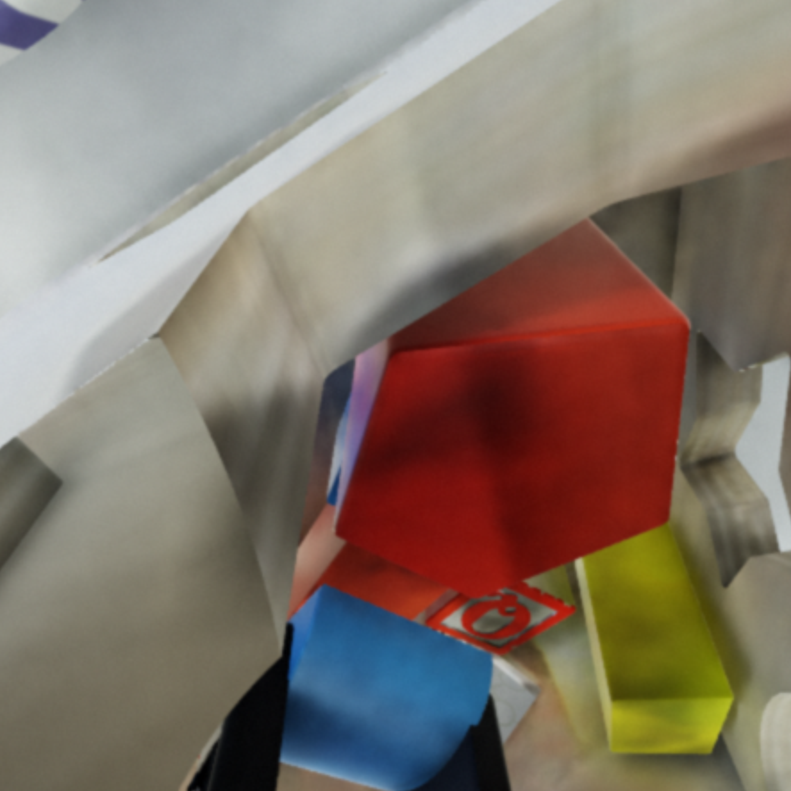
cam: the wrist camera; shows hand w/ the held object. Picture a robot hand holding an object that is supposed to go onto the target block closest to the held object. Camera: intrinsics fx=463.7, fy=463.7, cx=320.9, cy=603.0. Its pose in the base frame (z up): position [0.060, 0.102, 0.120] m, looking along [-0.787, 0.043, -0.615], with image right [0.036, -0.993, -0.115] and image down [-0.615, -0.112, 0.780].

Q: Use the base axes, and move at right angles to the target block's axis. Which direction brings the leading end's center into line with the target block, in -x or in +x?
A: -x
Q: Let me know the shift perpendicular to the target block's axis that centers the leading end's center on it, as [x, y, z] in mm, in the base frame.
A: [-32.9, -1.4, 0.0]
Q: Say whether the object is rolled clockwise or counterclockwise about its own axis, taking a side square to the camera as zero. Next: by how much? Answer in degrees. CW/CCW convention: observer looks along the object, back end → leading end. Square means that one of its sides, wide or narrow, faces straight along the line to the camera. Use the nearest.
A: Clockwise, 27°
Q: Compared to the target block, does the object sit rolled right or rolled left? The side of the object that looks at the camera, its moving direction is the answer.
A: Right
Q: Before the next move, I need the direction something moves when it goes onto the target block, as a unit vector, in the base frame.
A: [0.00, 0.00, -1.00]
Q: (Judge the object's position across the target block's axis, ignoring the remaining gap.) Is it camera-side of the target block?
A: Yes.
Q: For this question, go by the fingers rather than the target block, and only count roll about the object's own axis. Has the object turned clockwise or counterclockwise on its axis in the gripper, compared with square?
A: Clockwise
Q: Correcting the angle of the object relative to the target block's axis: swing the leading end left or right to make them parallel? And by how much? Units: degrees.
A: Left, 1°
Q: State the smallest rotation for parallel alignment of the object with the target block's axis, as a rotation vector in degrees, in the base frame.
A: [1, 4, 0]
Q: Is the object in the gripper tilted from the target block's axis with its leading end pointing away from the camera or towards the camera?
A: Towards
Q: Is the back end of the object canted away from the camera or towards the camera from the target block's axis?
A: Away
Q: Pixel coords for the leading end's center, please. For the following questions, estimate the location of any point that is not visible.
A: (343, 671)
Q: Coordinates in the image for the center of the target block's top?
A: (350, 619)
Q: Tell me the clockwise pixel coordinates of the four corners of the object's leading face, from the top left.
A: (322, 582), (494, 655), (355, 724), (227, 683)
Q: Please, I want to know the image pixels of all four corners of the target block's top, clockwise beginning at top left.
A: (355, 528), (465, 577), (346, 679), (264, 651)
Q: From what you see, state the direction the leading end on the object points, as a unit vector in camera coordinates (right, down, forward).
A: [0.13, -0.82, 0.56]
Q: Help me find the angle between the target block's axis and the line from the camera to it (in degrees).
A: 54°
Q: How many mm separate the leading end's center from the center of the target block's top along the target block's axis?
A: 36.0 mm
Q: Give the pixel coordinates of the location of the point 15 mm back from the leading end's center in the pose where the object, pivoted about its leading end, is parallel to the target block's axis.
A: (334, 752)
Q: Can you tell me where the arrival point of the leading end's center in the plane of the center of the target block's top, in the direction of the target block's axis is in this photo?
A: (356, 533)
